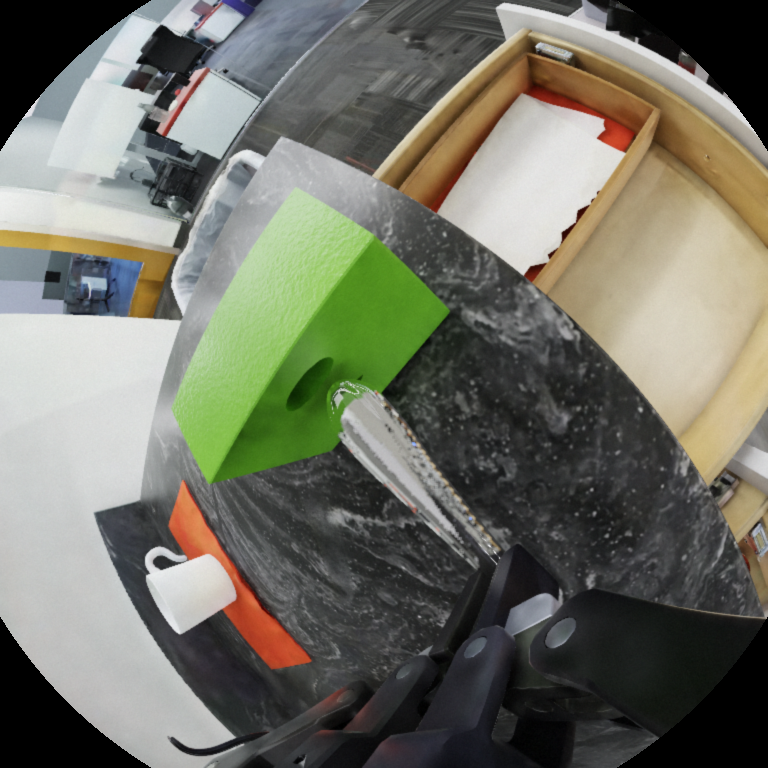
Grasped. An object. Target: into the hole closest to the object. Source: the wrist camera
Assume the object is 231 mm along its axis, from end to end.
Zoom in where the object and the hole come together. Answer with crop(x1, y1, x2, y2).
crop(230, 350, 470, 590)
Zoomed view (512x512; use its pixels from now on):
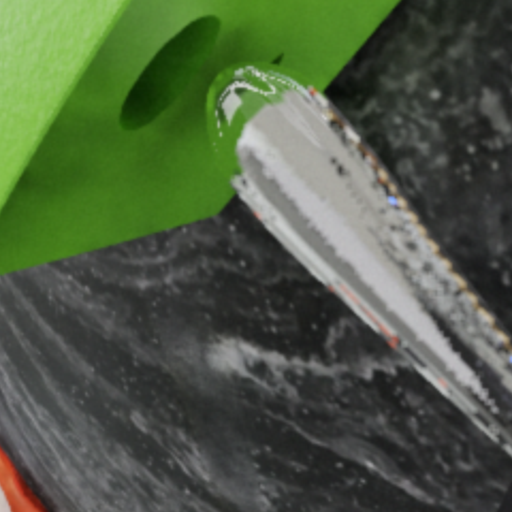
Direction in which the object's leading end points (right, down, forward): [-0.66, -0.68, 0.34]
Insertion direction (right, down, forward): [-0.66, -0.68, 0.32]
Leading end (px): [220, 76]
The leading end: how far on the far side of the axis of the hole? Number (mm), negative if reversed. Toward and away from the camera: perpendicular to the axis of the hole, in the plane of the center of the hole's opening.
6.8
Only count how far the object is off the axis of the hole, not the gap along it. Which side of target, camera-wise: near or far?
Far.
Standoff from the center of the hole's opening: 2.8 mm
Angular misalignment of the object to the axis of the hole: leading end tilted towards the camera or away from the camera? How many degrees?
1° away
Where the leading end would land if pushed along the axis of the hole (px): [210, 64]
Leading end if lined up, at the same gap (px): [178, 88]
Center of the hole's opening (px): [168, 75]
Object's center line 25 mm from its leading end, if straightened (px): [321, 189]
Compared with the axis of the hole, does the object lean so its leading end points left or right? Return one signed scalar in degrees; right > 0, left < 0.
0
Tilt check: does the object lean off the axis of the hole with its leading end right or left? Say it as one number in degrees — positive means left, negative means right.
0
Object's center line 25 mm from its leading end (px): [320, 188]
